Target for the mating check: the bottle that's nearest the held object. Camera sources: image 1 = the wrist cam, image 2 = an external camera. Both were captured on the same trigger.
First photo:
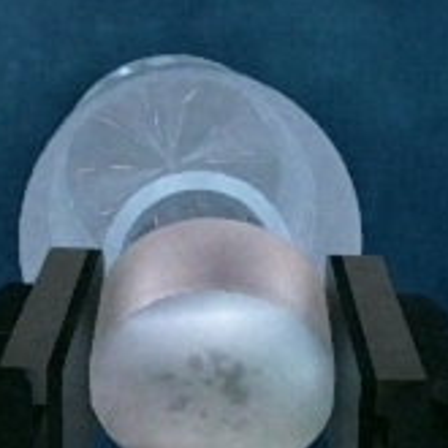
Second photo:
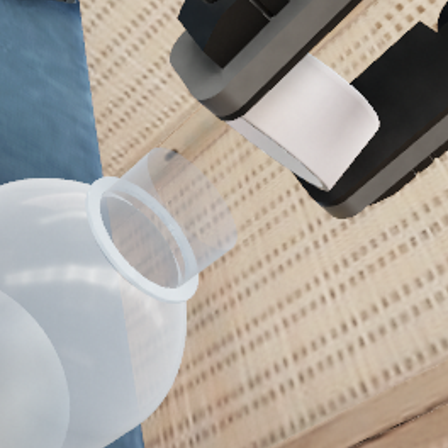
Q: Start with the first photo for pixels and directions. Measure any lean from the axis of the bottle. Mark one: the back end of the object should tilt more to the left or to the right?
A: right

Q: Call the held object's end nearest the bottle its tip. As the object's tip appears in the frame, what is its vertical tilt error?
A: Tip tilted up

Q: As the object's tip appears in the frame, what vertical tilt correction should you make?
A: Tip tilted down
